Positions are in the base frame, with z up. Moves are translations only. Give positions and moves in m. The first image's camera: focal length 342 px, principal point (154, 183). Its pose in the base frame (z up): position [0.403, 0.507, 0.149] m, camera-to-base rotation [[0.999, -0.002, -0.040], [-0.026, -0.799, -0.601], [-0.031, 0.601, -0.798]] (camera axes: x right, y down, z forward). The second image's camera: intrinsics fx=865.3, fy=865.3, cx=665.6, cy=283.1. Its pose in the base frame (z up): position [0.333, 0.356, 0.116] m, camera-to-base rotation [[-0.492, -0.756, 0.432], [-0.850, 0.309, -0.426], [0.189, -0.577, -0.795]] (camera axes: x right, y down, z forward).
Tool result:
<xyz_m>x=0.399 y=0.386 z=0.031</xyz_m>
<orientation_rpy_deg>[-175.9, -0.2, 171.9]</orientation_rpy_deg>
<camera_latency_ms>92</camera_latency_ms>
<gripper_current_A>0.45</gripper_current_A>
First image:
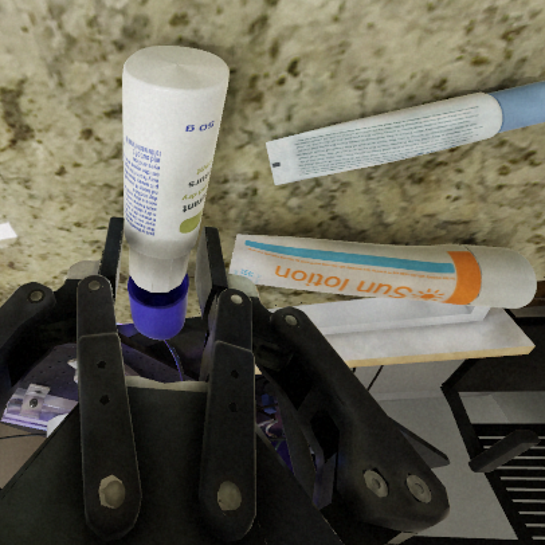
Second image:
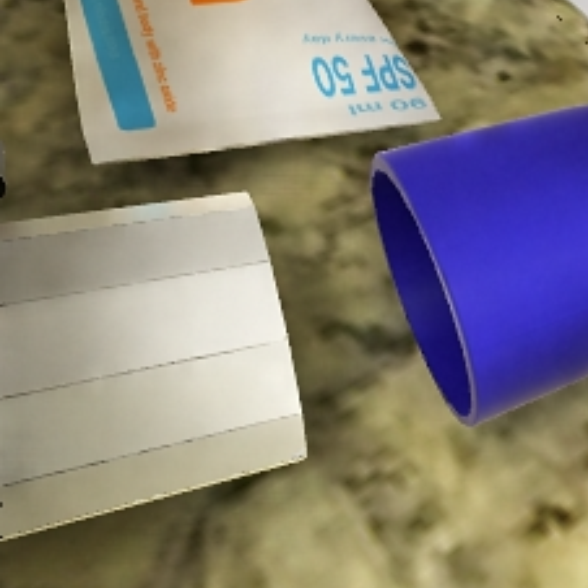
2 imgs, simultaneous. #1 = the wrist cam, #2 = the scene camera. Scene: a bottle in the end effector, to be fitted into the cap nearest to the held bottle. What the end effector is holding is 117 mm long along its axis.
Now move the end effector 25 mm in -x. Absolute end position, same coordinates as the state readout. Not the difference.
x=0.374 y=0.386 z=0.031
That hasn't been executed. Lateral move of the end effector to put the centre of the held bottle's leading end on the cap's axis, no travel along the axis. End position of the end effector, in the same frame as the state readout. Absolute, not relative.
x=0.399 y=0.386 z=0.028
